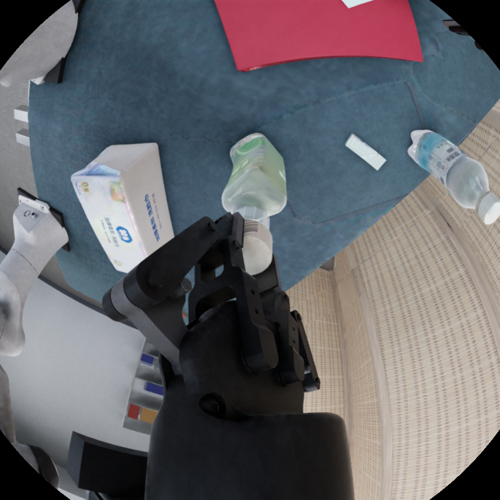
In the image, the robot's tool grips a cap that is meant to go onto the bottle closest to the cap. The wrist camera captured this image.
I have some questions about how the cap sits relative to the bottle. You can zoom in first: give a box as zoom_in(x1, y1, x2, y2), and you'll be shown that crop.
zoom_in(210, 190, 310, 290)
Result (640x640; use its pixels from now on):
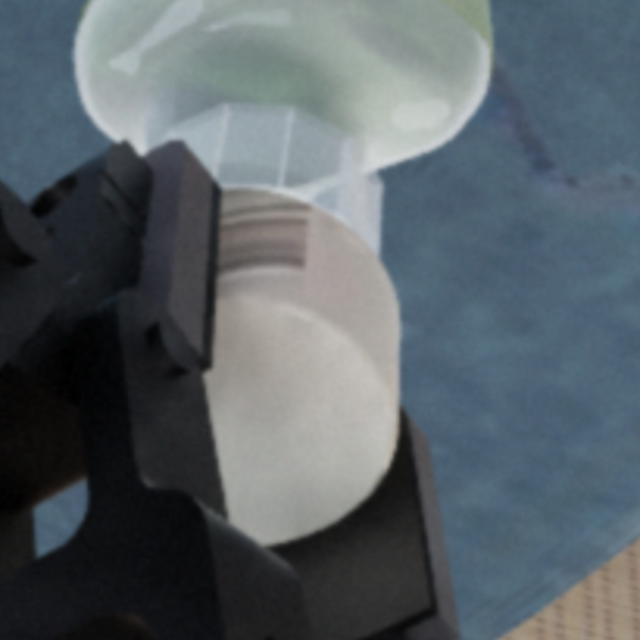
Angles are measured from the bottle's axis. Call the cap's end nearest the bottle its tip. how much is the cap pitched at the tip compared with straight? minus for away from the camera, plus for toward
-9°
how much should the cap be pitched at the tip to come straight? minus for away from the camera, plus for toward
+9°
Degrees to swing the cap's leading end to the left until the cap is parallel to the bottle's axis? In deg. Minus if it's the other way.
-1
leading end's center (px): (240,325)
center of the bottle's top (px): (247,284)
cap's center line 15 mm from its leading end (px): (230,404)
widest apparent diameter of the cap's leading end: 317 px
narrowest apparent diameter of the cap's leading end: 255 px
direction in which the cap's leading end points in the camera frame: [0.07, -0.62, 0.78]
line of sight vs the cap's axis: 36°
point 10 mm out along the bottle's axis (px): (238,341)
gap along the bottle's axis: 7 mm
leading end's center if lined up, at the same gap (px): (241,323)
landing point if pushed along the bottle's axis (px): (246,286)
